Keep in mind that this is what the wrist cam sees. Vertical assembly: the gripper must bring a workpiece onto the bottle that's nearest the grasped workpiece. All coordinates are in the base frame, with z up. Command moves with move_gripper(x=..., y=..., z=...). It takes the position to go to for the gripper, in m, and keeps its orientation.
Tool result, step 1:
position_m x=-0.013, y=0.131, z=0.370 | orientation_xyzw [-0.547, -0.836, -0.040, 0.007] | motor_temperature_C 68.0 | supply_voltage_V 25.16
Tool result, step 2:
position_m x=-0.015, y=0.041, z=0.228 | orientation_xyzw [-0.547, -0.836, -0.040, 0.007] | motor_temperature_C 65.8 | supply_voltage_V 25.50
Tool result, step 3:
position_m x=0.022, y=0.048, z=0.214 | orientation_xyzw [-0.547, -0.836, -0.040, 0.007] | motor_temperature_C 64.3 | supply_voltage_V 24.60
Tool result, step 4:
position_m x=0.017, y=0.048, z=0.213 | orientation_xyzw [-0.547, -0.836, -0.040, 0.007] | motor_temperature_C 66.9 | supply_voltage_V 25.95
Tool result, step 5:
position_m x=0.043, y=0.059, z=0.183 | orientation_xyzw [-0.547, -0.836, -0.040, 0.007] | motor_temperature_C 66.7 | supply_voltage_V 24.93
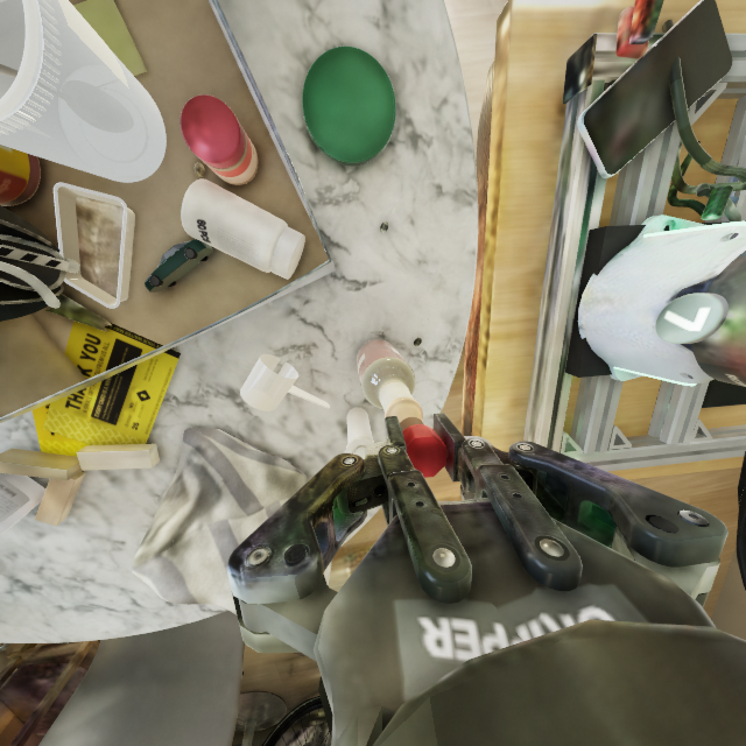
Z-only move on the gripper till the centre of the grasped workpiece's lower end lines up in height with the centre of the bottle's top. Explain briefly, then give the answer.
Now at x=0.043, y=0.059, z=0.183
Move by x=0.000, y=0.000, z=-0.019
x: 0.043 + 0.000 = 0.043
y: 0.059 + 0.000 = 0.059
z: 0.183 - 0.019 = 0.164
=> move_gripper(x=0.043, y=0.059, z=0.164)
